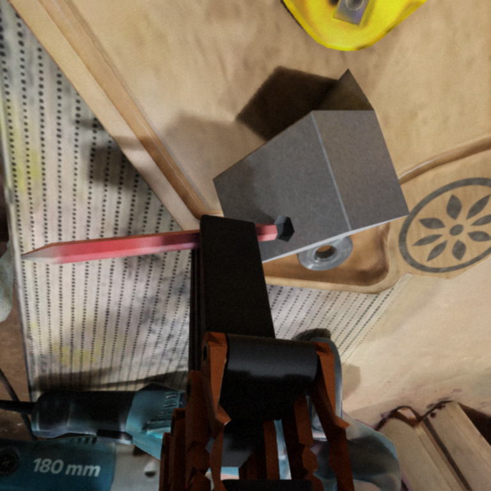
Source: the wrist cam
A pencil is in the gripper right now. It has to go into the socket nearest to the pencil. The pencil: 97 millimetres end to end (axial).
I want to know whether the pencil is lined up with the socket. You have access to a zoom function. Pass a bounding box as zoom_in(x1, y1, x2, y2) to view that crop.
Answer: zoom_in(220, 170, 320, 270)
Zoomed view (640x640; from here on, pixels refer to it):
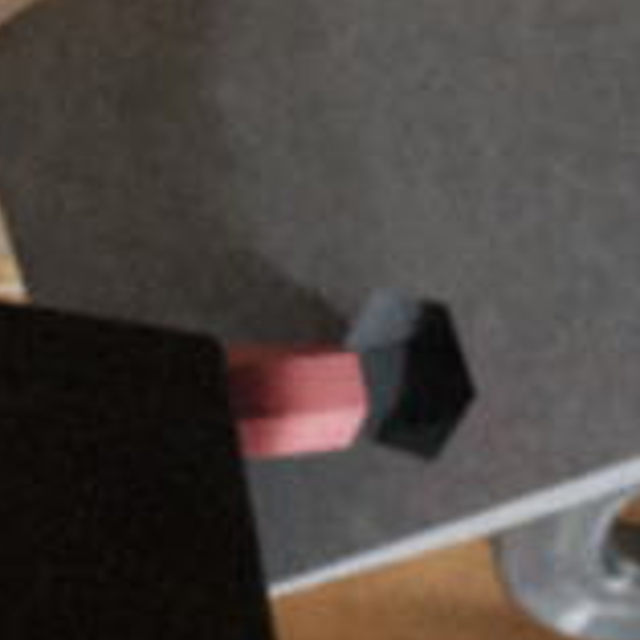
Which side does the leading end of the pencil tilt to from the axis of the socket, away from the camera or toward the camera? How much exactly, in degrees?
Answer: toward, 10 degrees
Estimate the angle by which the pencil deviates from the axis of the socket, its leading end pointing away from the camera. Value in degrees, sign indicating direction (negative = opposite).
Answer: -10
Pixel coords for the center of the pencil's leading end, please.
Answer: (337, 392)
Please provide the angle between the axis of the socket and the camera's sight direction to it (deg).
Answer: 46 degrees
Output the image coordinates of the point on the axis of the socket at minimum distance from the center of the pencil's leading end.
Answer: (382, 379)
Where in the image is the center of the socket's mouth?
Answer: (405, 374)
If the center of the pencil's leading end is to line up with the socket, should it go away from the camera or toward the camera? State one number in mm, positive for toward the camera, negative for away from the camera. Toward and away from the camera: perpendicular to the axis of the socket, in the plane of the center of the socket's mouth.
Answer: 4.6
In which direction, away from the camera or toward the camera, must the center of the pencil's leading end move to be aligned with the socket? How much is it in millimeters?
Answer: toward, 4.6 mm
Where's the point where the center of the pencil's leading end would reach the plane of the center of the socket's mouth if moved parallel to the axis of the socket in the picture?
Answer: (361, 386)
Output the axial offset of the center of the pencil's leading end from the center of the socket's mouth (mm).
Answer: 2.2 mm
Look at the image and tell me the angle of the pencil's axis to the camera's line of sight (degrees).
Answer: 58 degrees
